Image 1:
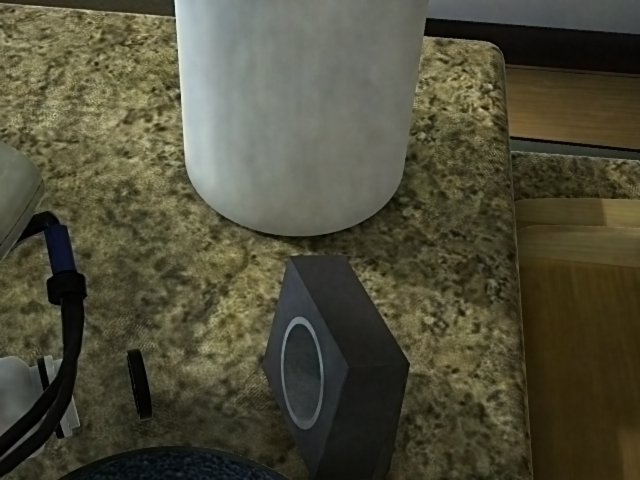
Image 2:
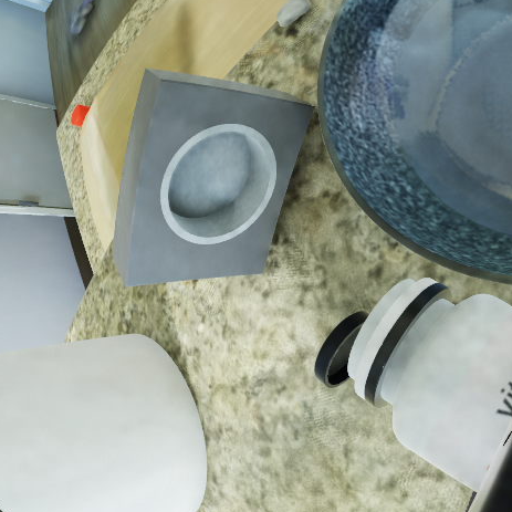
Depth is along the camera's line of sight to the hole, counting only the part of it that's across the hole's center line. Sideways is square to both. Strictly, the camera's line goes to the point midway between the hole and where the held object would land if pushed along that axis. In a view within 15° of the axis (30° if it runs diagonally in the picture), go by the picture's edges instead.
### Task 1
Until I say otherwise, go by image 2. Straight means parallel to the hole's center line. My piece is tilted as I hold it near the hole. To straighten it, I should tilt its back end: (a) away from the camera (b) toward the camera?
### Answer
b
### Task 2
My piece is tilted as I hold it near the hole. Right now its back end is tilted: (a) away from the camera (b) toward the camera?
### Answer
a
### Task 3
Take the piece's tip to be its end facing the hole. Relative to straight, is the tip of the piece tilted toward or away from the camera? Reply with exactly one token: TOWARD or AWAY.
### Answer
TOWARD
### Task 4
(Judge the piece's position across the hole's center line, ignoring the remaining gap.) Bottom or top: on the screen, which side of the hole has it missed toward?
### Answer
top
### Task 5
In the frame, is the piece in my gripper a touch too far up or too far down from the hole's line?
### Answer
up
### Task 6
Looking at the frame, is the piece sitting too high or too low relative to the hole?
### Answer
Too high
